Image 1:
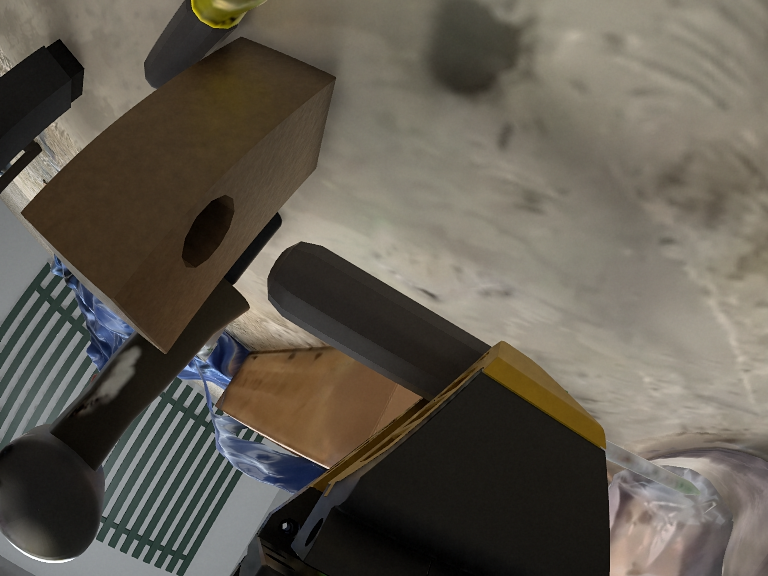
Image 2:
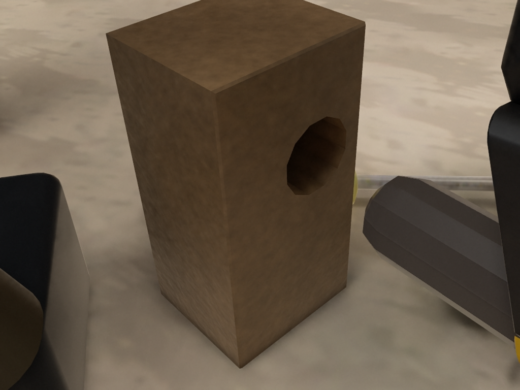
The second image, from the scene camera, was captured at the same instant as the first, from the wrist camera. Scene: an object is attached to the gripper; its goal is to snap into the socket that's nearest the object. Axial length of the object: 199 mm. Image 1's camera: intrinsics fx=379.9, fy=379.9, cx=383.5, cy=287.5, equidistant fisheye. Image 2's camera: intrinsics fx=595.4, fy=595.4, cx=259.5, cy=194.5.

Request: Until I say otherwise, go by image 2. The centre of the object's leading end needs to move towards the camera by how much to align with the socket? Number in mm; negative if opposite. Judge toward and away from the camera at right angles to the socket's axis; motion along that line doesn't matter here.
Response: 1.5

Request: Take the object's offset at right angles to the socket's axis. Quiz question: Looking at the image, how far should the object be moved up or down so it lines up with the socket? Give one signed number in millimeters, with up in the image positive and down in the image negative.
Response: +3.0 mm

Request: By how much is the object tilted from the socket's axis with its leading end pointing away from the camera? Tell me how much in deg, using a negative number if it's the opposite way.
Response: -0.6

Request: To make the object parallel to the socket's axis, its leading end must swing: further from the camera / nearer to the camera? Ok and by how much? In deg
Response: further, 0.6°
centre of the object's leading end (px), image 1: (277, 265)
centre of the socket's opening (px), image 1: (209, 232)
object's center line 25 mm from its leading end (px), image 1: (350, 308)
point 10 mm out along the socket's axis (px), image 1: (234, 248)
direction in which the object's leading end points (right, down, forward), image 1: [-0.86, -0.50, -0.03]
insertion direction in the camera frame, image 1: [-0.86, -0.52, -0.03]
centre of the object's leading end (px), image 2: (378, 203)
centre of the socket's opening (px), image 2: (317, 157)
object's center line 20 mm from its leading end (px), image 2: (441, 240)
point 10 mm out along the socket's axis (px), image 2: (343, 171)
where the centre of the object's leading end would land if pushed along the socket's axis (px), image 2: (314, 167)
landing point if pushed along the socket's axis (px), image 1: (216, 226)

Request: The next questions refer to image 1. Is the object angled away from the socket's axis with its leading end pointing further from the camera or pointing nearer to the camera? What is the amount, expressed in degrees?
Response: nearer, 0.2°
